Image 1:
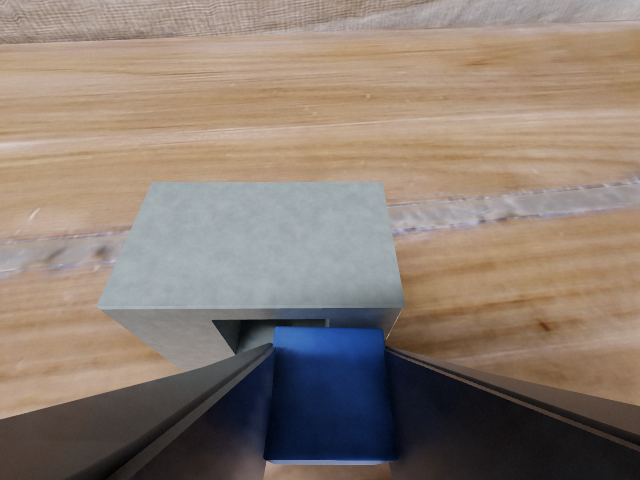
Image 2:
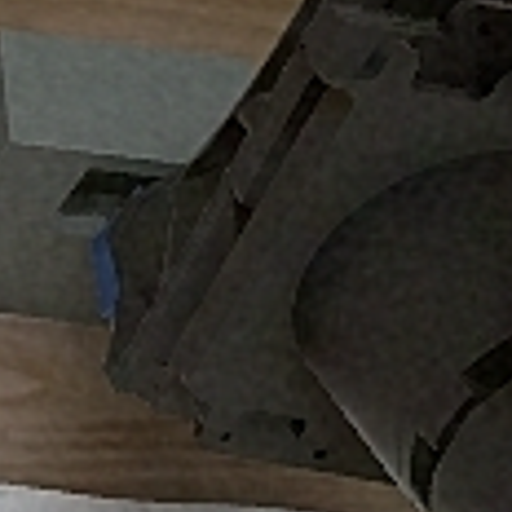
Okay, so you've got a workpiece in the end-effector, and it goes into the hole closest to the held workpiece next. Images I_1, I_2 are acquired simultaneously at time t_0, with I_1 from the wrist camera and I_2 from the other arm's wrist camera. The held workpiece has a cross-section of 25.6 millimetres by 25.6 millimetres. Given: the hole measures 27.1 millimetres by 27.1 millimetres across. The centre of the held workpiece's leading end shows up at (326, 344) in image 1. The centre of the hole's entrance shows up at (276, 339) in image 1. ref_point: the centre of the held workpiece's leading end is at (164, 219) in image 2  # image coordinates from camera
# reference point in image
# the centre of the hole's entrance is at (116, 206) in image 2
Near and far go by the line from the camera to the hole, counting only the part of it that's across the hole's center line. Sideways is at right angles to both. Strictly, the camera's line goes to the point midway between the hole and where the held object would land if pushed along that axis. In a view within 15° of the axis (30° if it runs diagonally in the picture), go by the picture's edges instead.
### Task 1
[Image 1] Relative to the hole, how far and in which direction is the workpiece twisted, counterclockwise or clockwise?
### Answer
It's twisted 2° clockwise.
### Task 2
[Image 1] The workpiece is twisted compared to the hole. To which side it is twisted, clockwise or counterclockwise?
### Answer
Clockwise
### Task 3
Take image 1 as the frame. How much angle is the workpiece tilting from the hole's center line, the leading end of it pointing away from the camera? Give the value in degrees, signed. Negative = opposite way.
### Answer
+1
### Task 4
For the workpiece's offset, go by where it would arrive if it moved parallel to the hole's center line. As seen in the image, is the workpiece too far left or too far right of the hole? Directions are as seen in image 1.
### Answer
Too far right
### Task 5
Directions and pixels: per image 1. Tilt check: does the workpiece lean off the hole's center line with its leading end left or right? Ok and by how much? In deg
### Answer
right, 1 degree
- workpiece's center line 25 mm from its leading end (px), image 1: (327, 459)
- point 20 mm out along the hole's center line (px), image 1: (270, 427)
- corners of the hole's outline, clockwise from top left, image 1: (210, 319), (329, 318), (326, 354), (235, 355)
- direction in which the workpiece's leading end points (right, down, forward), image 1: [0.00, -0.79, 0.61]
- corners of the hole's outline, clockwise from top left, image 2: (88, 167), (196, 181), (143, 243), (41, 230)
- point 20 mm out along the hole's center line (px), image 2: (125, 268)
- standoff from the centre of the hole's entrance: 0.9 mm
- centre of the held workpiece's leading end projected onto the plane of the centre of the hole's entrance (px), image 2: (163, 217)
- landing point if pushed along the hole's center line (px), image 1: (326, 341)
